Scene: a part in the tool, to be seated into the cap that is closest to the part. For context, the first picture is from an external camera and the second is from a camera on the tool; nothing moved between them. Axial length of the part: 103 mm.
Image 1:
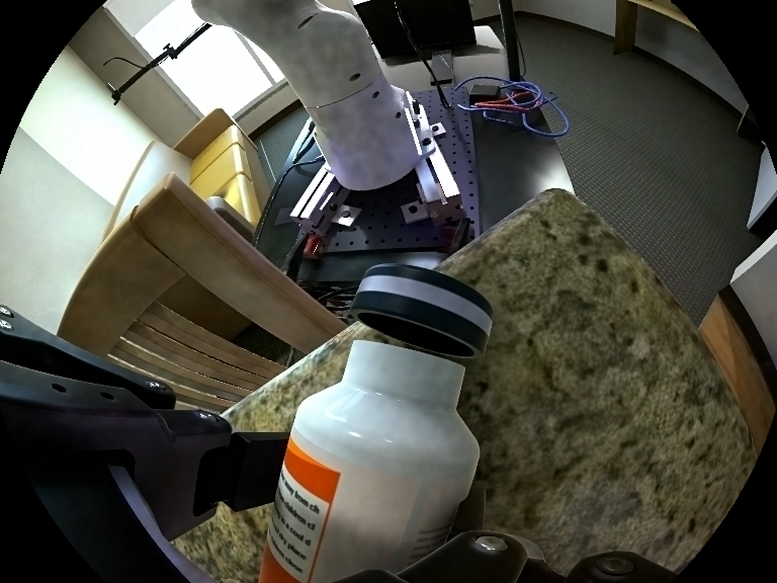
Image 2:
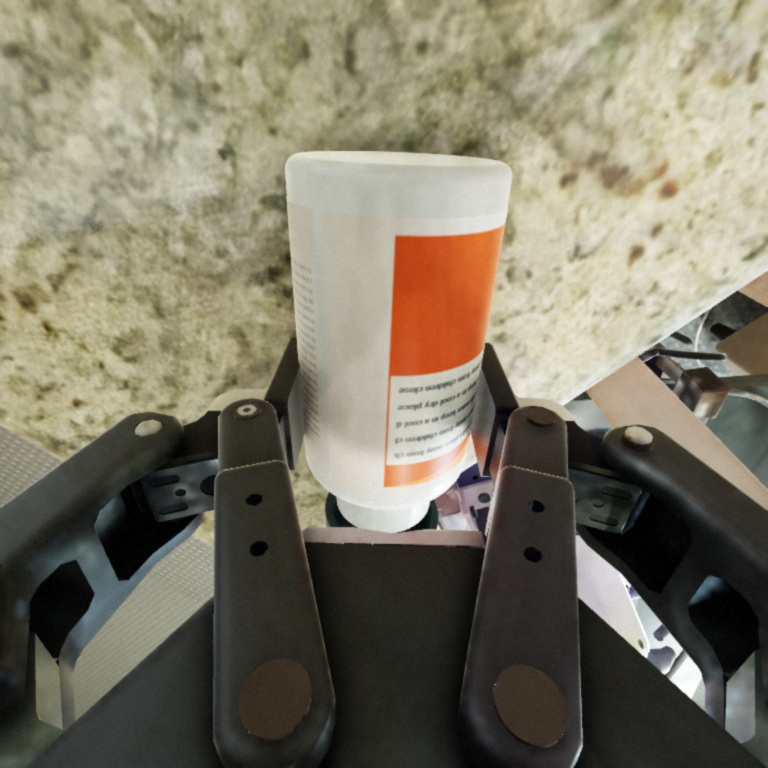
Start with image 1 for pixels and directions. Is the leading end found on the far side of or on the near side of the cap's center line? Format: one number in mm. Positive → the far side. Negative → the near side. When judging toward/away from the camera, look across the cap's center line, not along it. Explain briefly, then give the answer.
Image 1: leading end at [409, 356], cap at [415, 337]
Image 2: leading end at [383, 496], cap at [382, 506]
Let g be the gap along the axis, d the offset away from image 1's camera, and s the offset to the right in image 1
s ≈ 0.2 mm
In image 1 it looks 5.7 mm out along the axis: 0.99 g + 0.16 d = 5.7
In image 2 it looks 3.4 mm out along the axis: 0.69 g + 0.71 d + 0.13 s = 3.4
Solving: g = 5.9 mm, d = -1.0 mm
Answer: -1.0

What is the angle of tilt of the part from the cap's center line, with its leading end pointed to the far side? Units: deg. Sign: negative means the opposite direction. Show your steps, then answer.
If it were straight, the part would be seen about 85° from end-on
It's seen about 84° from end-on
Its tail end leans 85 - 84 = 1° to the near side, so its leading end points to the far side
Answer: 1

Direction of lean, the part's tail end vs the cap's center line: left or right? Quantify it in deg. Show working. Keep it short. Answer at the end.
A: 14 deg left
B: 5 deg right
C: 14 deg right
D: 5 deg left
Leading end at [409, 356]
50 mm back along its center line: [362, 519]
If it were straight, that would be at [348, 513]
The difference has a component of 15.5 px right
At about 3.53 px/mm, that's 15.5 / 3.53 = 4.4 mm
Its tail end leans asin(4.4 / 50) = 5° that way, so its leading end points left
Answer: B

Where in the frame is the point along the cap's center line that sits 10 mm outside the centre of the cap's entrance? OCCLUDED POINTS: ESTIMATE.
[403, 370]

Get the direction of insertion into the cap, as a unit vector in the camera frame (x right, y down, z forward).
[0.34, -0.90, 0.28]

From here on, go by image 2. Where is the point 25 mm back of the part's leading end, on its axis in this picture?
[386, 437]

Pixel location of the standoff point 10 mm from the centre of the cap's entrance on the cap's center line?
[386, 485]

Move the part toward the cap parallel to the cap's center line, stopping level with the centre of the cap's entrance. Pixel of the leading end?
[381, 508]

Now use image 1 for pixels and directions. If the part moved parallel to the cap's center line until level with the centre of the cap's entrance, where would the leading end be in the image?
[415, 336]

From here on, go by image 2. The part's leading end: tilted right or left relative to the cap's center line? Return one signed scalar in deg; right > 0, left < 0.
5
